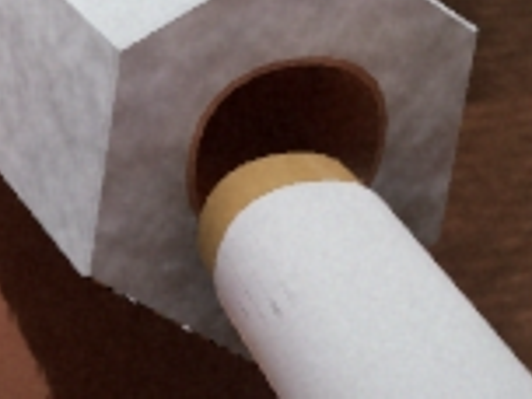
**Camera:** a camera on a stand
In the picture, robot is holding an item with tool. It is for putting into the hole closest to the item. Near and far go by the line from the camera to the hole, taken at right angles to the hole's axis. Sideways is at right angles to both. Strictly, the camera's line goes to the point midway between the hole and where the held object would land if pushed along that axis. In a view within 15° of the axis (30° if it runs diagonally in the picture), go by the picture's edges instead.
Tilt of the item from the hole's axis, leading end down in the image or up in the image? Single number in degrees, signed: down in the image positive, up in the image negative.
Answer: -6.6
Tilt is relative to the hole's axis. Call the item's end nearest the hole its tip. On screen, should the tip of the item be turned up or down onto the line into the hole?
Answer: down
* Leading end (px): (274, 213)
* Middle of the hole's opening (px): (288, 151)
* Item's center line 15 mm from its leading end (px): (354, 323)
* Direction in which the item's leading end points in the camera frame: [-0.33, -0.35, 0.88]
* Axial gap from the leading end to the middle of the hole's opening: 2 mm
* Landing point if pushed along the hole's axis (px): (263, 202)
